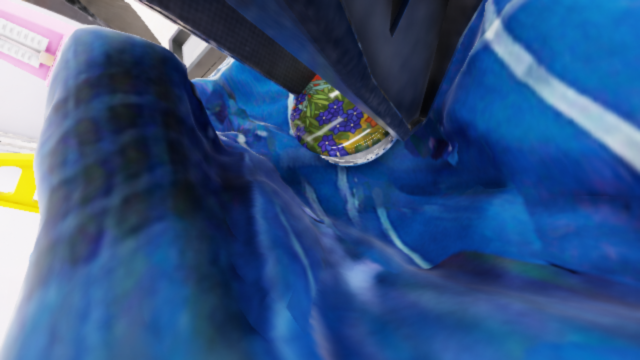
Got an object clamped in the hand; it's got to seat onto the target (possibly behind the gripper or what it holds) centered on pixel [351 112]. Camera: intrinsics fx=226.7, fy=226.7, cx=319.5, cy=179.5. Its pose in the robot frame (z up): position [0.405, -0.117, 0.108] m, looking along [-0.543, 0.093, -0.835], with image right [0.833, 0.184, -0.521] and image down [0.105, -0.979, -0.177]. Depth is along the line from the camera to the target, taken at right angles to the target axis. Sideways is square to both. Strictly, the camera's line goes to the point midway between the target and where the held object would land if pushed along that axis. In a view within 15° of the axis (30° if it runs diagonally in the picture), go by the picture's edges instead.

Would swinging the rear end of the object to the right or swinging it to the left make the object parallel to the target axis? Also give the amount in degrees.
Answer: left, 14°
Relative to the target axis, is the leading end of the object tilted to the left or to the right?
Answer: left
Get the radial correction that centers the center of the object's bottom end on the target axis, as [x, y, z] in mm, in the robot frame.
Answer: [-0.7, 0.1, 0.0]
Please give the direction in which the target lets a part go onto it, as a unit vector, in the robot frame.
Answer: [0.00, 0.00, -1.00]
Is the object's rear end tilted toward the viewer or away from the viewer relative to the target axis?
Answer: away
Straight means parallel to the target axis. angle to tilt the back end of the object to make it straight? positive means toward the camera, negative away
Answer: +5°
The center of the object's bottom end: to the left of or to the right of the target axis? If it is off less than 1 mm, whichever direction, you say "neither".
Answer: neither
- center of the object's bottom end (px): [345, 105]
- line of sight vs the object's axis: 45°
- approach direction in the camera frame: [0.52, 0.18, 0.83]
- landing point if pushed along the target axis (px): [353, 112]
